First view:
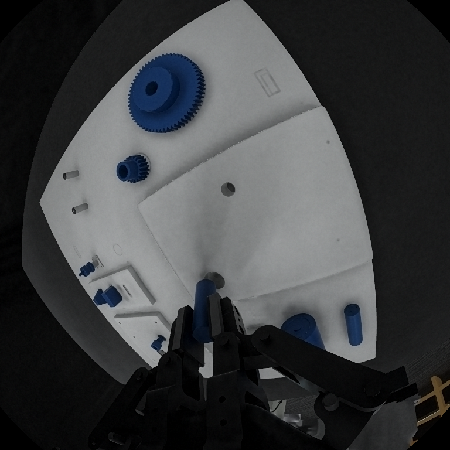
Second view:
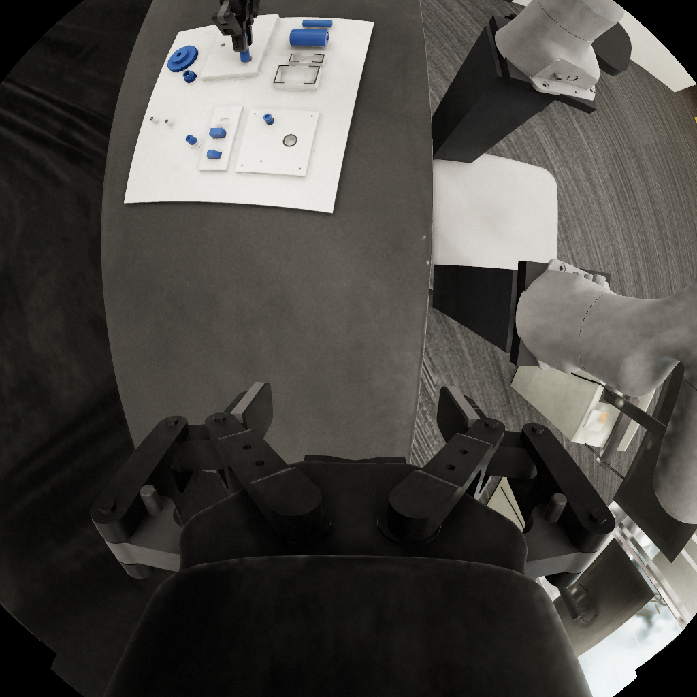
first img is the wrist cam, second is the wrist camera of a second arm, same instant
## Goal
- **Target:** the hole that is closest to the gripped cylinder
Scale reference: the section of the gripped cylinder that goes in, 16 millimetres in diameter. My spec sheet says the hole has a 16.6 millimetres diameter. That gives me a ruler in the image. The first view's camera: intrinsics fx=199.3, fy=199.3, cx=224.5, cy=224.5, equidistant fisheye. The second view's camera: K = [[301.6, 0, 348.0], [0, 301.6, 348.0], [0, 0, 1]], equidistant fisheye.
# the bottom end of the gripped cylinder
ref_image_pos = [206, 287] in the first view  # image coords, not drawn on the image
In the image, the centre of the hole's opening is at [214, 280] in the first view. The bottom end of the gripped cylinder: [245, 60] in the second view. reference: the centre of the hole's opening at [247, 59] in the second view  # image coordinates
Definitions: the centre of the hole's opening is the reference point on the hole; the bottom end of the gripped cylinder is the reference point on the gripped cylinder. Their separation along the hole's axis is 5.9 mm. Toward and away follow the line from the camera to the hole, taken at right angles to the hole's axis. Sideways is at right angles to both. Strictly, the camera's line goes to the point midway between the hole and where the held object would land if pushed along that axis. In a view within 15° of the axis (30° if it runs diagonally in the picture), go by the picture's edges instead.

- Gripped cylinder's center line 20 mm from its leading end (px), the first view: [205, 303]
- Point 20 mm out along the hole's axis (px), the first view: [205, 296]
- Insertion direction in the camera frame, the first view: [0.28, -0.36, 0.89]
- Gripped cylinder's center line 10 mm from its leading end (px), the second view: [244, 55]
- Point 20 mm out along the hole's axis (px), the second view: [243, 52]
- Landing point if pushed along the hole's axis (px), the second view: [246, 61]
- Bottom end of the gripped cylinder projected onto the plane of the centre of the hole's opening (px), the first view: [208, 283]

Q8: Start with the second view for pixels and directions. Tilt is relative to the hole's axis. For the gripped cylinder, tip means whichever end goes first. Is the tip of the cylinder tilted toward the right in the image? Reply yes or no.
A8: no

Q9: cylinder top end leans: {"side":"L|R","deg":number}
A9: {"side":"R","deg":16}

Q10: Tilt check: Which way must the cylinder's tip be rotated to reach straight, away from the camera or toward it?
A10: The tip must be rotated 14° away from the camera.

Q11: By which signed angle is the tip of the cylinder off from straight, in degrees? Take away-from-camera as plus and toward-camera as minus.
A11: -14°

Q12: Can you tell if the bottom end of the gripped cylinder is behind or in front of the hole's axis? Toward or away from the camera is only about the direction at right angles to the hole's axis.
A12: In front

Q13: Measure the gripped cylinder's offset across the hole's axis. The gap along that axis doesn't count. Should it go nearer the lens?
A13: No

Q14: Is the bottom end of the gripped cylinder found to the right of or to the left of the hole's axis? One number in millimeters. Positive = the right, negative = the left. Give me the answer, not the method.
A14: -3
